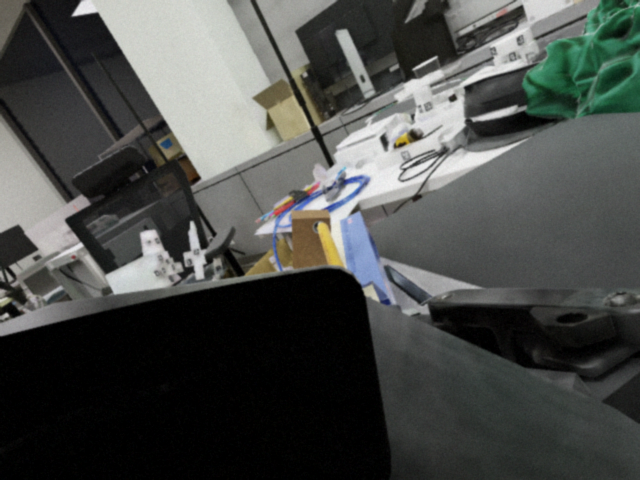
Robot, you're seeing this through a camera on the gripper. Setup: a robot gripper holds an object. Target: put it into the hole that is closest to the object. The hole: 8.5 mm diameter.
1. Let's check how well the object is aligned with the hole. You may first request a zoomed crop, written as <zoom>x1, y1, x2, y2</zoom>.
<zoom>270, 170, 370, 270</zoom>
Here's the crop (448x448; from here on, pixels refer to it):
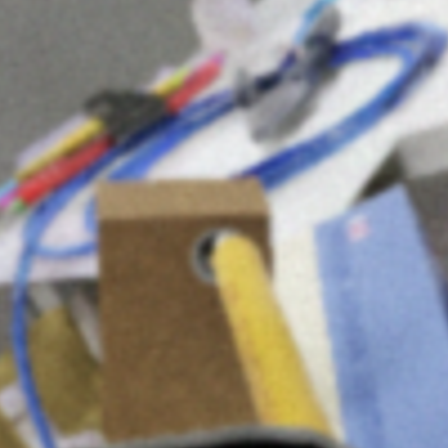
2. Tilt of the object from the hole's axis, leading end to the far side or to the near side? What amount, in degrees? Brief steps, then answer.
Leading end at (229, 242)
50 mm back along its center line: (259, 325)
If it were straight, that would be at (257, 335)
The difference has a component of 8.7 px to the near side
At about 6.75 px/mm, that's 8.7 / 6.75 = 1.3 mm
Its back end leans asin(1.3 / 50) = 1° that way, so its leading end points to the far side
Answer: far side, 1 degree
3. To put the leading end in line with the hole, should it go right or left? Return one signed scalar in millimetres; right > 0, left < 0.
-2.1
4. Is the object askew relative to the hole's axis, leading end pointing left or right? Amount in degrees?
left, 1 degree
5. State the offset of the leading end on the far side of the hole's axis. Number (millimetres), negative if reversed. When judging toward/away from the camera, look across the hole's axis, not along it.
-6.9
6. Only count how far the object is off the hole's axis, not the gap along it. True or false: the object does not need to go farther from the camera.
False
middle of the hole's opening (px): (221, 256)
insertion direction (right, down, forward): [-0.07, -0.30, 0.95]
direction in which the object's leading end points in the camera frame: [-0.08, -0.27, 0.96]
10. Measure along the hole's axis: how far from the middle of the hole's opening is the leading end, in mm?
Unclear from this far: roughly 0 to 21 mm. A closer look would help.
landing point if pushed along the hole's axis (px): (222, 216)
